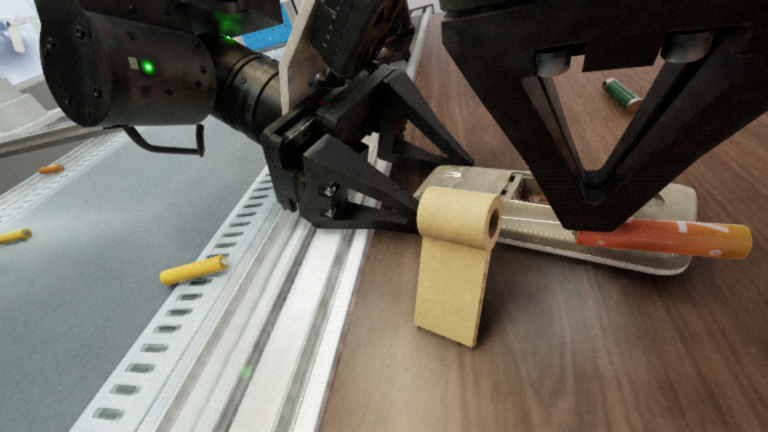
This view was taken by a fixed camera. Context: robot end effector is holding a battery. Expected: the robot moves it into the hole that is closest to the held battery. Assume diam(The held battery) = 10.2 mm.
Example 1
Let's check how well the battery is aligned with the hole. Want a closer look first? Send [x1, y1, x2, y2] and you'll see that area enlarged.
[460, 80, 740, 360]
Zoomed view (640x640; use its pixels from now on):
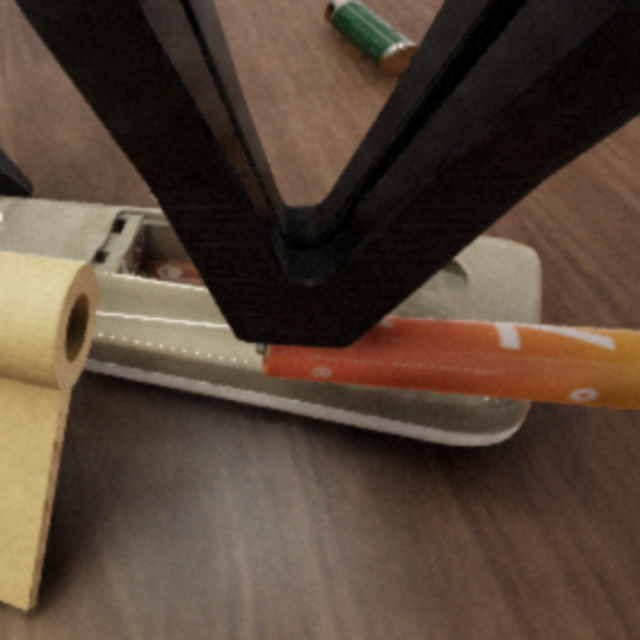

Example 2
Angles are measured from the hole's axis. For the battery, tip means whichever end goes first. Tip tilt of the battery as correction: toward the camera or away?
As correction, the tip should be tilted 10° away from the camera.

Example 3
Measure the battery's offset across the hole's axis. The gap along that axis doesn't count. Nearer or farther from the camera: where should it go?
farther

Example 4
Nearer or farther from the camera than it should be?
nearer

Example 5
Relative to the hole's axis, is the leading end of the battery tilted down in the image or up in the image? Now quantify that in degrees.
Down, 6°

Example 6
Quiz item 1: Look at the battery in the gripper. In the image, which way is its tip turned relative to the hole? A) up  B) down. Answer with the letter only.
B
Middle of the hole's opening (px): (77, 327)
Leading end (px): (256, 342)
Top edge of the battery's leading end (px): (258, 309)
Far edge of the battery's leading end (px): (252, 342)

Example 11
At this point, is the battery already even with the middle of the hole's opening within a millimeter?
No
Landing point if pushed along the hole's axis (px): (76, 311)
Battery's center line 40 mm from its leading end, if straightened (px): (622, 404)
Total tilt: 12°
